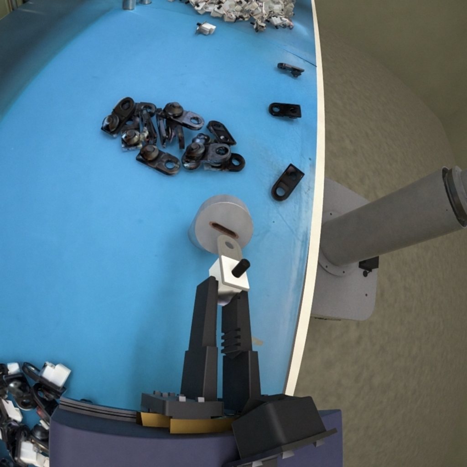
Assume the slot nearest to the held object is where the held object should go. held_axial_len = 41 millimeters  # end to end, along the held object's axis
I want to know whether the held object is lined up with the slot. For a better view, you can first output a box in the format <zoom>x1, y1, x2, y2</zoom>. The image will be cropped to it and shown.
<zoom>160, 200, 280, 320</zoom>
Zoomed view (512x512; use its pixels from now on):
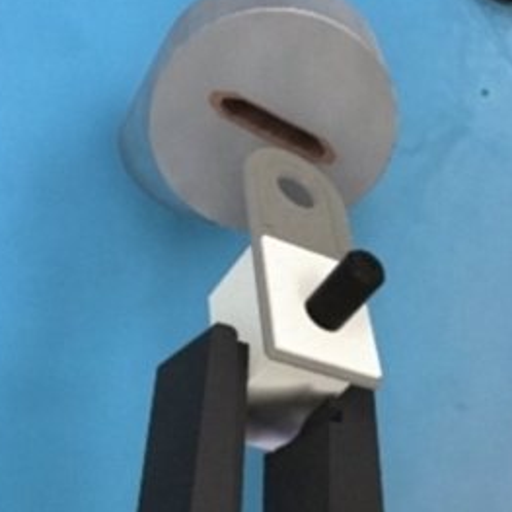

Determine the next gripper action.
Tilt the held object's rear end 2.4° left and 13.7° closer to the camera, pivoting on its leading end. Move the held object 2.0 mm left. Then push it straight in.
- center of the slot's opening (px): [273, 128]
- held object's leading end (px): [289, 154]
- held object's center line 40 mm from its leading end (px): [325, 368]
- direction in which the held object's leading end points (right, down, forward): [-0.13, -0.64, 0.76]
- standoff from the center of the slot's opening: 9.7 mm
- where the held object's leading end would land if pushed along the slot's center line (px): [285, 126]
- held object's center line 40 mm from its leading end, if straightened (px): [306, 313]
